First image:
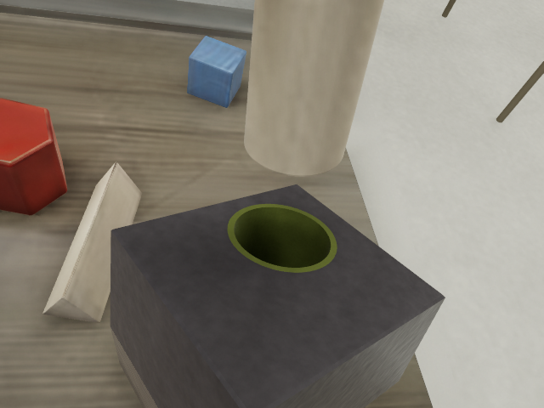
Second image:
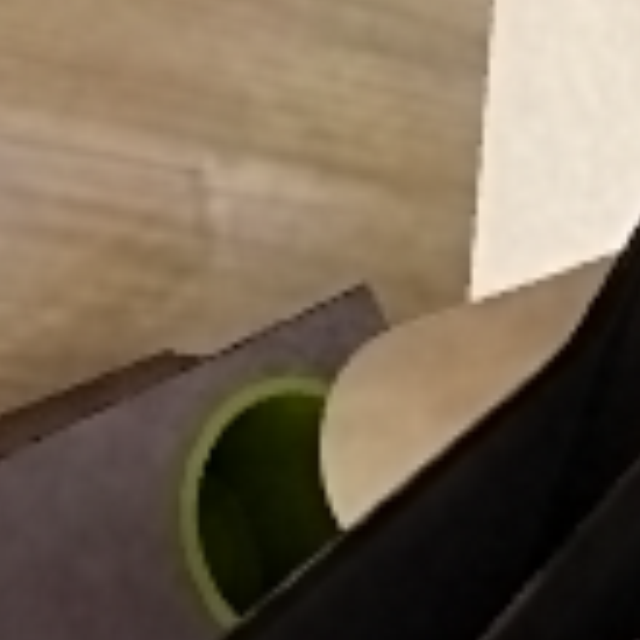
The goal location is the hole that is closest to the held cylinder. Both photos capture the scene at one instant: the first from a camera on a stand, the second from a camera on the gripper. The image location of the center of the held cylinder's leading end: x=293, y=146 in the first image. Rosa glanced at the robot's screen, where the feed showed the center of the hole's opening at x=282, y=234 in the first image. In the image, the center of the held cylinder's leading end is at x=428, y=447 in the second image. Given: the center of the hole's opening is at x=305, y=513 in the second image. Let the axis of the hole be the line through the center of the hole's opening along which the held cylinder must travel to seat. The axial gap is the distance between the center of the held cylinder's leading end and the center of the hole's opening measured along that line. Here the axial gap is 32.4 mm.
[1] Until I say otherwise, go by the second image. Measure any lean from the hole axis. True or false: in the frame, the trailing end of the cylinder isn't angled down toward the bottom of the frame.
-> False
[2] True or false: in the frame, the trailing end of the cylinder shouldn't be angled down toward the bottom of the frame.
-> True
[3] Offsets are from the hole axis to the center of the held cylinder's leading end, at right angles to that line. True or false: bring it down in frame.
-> True
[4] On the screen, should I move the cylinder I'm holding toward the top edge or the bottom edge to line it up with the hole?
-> bottom
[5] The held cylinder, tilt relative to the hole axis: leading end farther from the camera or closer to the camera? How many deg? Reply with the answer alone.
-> farther, 10 deg
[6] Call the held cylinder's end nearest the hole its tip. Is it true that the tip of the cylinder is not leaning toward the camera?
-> Yes
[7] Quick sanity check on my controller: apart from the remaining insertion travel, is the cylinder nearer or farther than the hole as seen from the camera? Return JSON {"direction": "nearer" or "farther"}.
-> {"direction": "nearer"}
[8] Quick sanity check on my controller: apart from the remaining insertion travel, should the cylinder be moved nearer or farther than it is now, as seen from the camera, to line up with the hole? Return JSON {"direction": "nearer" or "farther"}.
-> {"direction": "farther"}
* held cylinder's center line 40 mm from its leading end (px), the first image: x=316, y=7
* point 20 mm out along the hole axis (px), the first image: x=296, y=183
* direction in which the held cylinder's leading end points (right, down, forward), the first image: [-0.10, 0.74, 0.67]
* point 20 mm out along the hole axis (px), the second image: x=392, y=478
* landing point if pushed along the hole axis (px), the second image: x=282, y=509
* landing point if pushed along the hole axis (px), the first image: x=272, y=233
